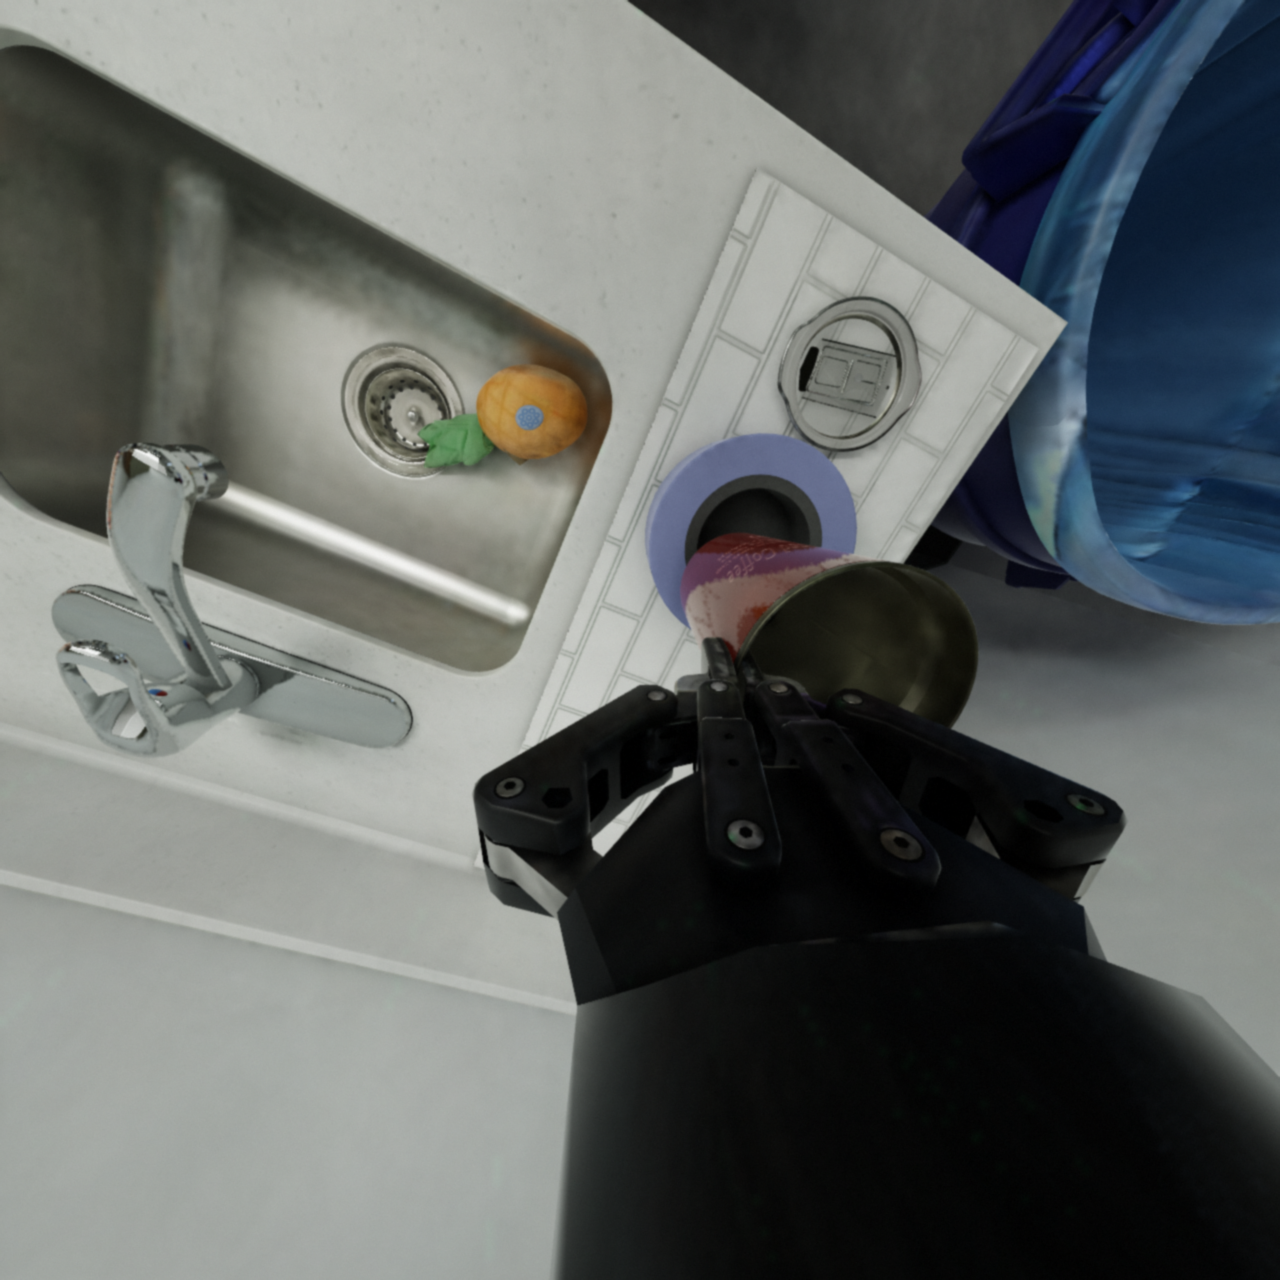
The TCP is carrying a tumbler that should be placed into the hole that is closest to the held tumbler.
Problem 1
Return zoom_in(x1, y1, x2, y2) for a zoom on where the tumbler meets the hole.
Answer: zoom_in(580, 370, 910, 700)
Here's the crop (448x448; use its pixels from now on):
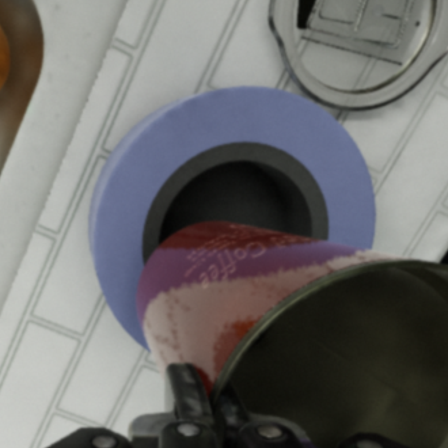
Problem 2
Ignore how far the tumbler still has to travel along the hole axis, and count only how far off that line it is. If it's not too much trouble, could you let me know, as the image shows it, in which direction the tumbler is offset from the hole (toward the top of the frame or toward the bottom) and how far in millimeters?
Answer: Toward the bottom of the frame, 22.0 mm
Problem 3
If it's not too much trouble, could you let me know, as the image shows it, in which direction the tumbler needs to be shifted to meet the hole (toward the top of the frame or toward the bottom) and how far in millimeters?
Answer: Toward the top of the frame, 22.0 mm
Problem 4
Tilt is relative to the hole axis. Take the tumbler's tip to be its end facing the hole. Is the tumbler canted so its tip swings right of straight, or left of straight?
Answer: Left
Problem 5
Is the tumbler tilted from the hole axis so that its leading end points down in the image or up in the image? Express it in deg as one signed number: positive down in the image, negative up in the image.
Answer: 1
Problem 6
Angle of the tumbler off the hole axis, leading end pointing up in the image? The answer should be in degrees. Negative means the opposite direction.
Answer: -1
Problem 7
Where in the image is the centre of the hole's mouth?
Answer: (235, 242)
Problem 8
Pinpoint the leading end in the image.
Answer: (208, 296)
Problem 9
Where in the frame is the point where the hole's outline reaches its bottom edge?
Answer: (228, 316)
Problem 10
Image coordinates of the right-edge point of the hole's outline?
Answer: (311, 241)
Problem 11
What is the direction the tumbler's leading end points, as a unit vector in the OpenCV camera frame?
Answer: [-0.10, -0.35, 0.93]
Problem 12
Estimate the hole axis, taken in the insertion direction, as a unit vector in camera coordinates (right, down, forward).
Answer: [-0.05, -0.37, 0.93]
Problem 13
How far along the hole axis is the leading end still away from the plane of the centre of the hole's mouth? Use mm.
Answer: 16.7 mm
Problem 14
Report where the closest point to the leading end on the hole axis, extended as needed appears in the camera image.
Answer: (245, 248)
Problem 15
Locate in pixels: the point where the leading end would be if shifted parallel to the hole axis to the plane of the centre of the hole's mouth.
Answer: (200, 287)
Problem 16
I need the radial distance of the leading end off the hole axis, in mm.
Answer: 26.9
